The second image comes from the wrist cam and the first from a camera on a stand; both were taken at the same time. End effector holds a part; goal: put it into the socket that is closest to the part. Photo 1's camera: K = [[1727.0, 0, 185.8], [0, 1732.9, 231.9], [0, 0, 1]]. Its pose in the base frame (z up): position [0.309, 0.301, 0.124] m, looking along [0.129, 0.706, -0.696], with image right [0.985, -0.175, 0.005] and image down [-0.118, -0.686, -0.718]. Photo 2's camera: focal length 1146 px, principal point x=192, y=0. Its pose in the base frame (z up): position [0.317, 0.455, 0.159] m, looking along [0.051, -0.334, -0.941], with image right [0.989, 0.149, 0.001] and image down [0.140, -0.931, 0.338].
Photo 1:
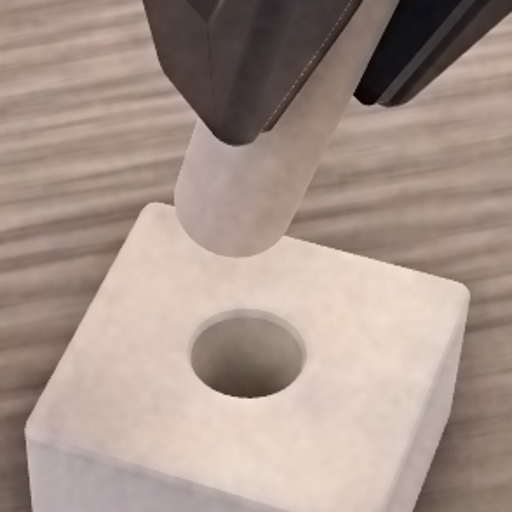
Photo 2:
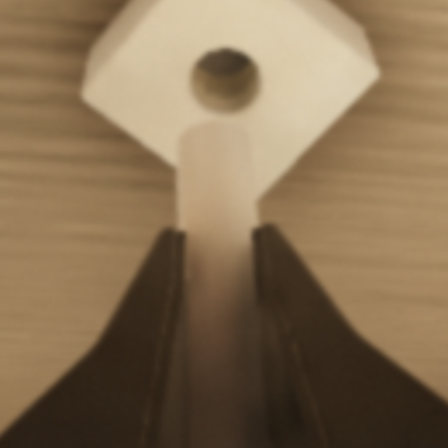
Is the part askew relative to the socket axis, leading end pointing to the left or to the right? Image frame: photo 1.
left

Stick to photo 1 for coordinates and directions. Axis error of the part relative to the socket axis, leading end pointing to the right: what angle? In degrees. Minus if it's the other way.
-9

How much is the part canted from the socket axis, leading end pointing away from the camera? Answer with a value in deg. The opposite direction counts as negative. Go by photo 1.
+21

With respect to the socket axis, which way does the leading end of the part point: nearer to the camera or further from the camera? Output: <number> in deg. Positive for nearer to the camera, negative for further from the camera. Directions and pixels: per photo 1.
-21

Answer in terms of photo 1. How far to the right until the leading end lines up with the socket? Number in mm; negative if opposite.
+1.6

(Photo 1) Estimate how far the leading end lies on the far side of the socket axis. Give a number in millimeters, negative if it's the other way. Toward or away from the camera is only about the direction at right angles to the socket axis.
-1.0

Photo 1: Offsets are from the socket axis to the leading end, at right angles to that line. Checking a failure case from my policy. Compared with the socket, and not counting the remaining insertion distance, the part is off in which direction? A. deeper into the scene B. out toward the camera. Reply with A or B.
B
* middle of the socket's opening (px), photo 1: x=246, y=349
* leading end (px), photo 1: x=232, y=205
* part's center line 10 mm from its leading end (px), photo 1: x=257, y=143
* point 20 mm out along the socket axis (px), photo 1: x=254, y=169
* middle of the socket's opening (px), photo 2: x=225, y=83
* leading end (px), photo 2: x=213, y=143
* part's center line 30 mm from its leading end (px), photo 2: x=225, y=372
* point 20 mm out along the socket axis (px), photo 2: x=229, y=152
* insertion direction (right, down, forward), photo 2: [0.00, -0.34, 0.94]
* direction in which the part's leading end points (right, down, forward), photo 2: [-0.03, -0.68, 0.74]
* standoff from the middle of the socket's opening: 17.2 mm
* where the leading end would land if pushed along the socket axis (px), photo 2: x=211, y=85
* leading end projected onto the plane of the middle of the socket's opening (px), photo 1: x=227, y=357

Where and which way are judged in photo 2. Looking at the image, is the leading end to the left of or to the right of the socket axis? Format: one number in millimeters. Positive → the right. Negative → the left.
-1.8

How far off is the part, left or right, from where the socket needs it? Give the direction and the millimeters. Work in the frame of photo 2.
1.8 mm left
